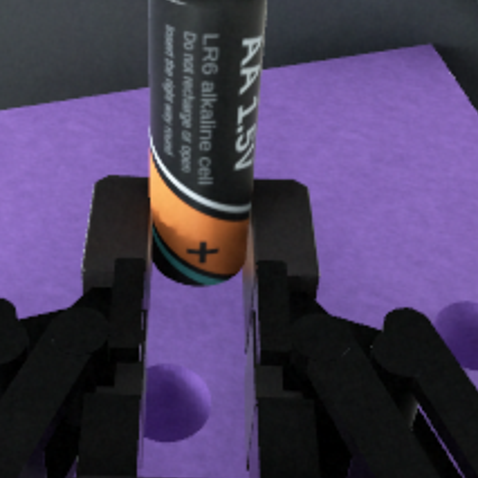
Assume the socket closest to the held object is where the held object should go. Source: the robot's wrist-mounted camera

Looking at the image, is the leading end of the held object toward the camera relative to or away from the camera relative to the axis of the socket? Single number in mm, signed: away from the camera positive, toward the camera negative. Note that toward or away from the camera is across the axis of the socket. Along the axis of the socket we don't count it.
3
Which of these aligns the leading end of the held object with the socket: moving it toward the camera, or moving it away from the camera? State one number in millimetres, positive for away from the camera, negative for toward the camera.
-3
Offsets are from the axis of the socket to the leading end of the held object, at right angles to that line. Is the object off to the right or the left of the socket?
It's off to the right.
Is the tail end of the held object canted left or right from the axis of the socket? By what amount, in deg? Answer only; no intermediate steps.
left, 0.7°
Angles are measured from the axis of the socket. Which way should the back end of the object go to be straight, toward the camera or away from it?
Toward the camera, by 5.1°.
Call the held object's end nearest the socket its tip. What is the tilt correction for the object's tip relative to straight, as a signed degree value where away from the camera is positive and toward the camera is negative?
+5.1°
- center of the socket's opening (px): [166, 402]
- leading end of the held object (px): [198, 260]
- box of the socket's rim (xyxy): [121, 364, 211, 442]
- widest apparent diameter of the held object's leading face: 91 px
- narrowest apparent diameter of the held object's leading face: 65 px
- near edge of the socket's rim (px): [164, 442]
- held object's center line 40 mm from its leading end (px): [206, 29]
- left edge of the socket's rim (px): [121, 400]
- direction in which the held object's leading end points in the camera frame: [-0.02, 0.77, 0.64]
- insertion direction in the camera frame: [-0.02, 0.71, 0.70]
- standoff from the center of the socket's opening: 34 mm
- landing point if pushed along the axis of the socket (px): [191, 387]
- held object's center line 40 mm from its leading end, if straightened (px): [210, 47]
